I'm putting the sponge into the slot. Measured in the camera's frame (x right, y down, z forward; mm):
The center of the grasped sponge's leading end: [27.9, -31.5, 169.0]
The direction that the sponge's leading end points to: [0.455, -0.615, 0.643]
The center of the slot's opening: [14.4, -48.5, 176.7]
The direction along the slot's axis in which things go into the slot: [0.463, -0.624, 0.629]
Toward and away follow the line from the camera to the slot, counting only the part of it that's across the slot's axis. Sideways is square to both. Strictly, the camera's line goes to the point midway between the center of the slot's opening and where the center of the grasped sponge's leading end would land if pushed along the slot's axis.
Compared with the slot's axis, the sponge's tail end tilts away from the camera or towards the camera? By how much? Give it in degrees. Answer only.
towards, 1 degree
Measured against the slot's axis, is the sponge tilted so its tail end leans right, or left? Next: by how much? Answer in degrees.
0 degrees
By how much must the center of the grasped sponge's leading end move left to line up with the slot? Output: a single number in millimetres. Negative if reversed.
21
